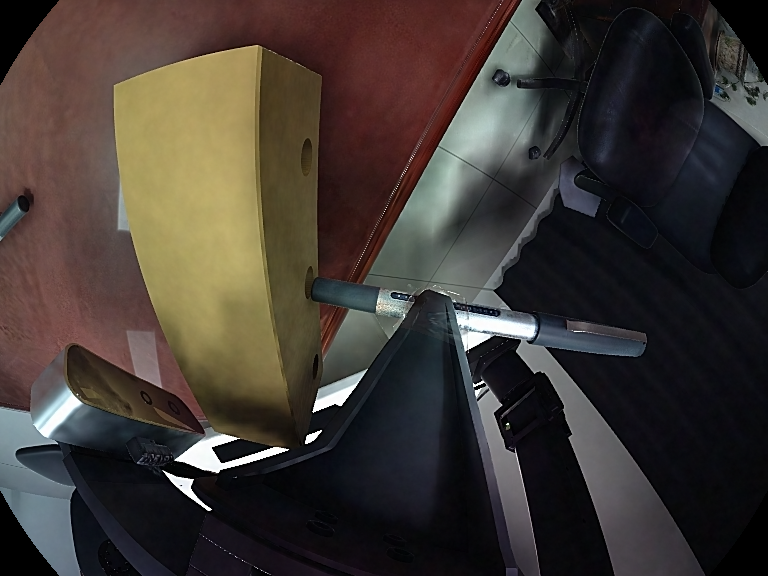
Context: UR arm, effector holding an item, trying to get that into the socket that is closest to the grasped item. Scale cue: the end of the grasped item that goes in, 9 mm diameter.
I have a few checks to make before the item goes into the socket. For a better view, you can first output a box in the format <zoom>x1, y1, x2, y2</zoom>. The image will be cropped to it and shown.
<zoom>270, 220, 410, 360</zoom>
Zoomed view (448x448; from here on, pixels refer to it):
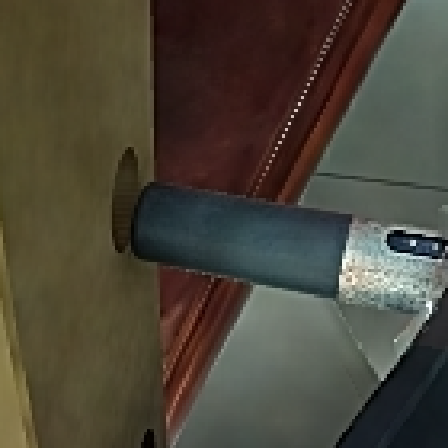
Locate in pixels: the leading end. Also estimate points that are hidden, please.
[141, 219]
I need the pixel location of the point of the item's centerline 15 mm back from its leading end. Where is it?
[277, 245]
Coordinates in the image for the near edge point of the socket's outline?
[112, 198]
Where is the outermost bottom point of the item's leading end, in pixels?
[134, 259]
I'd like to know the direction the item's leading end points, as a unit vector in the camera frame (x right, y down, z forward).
[-0.98, -0.18, 0.04]
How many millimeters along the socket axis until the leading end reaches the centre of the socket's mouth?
1.1 mm
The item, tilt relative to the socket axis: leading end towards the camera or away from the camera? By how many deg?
3 deg away
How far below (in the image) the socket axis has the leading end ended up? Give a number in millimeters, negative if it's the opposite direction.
1.9
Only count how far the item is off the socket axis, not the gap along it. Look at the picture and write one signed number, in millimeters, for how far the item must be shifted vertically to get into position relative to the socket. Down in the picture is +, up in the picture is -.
-1.9 mm
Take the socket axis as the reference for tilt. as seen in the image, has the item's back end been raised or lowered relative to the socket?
it's been lowered.
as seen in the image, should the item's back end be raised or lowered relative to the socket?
it should be raised.
